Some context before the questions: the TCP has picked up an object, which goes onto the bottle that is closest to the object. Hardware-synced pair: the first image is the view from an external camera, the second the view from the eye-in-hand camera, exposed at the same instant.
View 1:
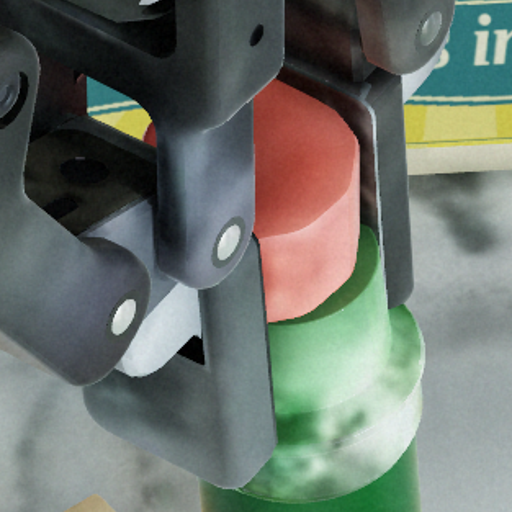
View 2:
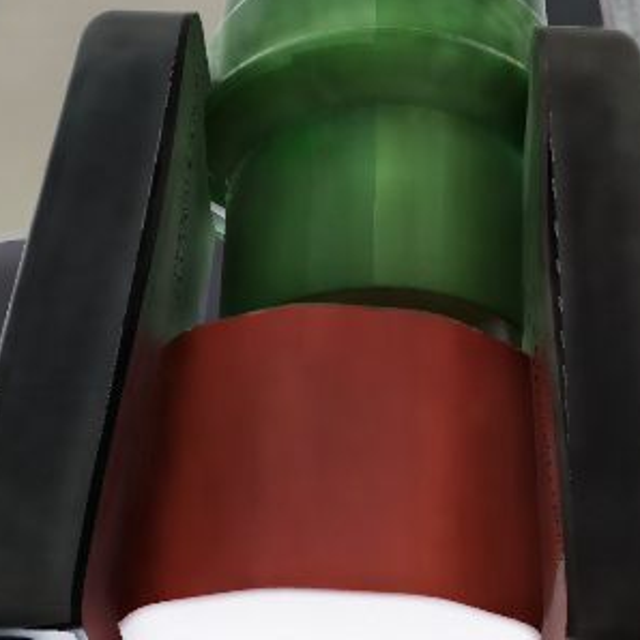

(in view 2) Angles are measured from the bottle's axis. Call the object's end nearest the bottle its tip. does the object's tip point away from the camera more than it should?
no
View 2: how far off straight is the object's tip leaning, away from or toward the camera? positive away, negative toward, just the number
-6°
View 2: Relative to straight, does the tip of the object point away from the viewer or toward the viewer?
toward
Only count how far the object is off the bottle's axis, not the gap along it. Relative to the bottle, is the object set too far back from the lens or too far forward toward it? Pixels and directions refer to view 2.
Too far forward toward the lens, 3.0 mm.
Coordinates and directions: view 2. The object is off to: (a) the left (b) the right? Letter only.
a
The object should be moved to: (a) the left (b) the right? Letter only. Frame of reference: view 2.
b
